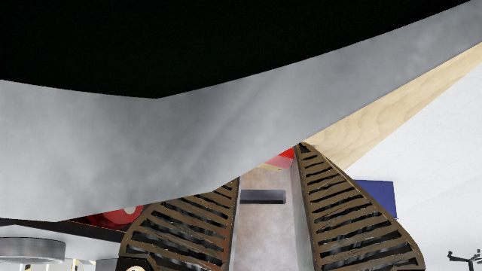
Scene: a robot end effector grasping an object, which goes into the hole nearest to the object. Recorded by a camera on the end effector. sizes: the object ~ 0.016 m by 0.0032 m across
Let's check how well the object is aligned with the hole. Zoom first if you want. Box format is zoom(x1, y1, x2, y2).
zoom(210, 120, 310, 220)
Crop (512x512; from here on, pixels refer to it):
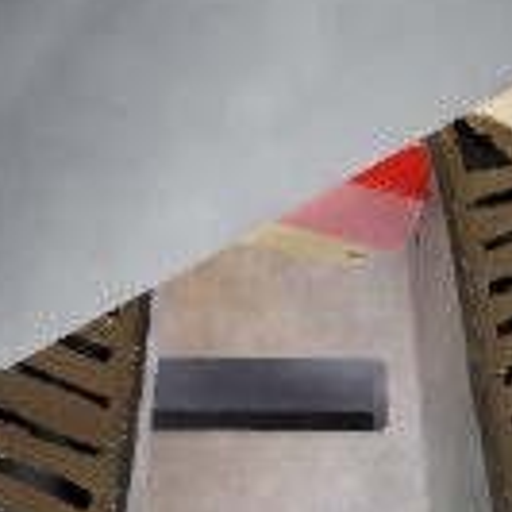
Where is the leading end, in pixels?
(272, 231)
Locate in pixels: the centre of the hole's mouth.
(256, 394)
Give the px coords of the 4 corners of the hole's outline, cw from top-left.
(127, 356), (386, 358), (387, 431), (125, 429)
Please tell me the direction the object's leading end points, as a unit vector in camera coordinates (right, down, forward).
[-0.01, 0.24, 0.97]
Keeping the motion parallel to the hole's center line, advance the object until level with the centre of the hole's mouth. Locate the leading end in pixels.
(270, 270)
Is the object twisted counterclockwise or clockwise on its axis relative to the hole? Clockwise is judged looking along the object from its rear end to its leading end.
Clockwise
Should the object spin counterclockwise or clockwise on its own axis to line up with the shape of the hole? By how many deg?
Counterclockwise, 14°
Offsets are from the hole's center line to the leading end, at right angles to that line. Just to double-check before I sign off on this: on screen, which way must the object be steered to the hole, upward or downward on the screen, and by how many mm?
Downward, 8.8 mm
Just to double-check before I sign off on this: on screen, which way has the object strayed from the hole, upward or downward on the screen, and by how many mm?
Upward, 8.8 mm
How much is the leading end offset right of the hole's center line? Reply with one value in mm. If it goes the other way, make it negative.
1.0
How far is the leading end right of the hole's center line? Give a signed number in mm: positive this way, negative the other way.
1.0
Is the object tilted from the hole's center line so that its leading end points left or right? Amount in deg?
Left, 2°
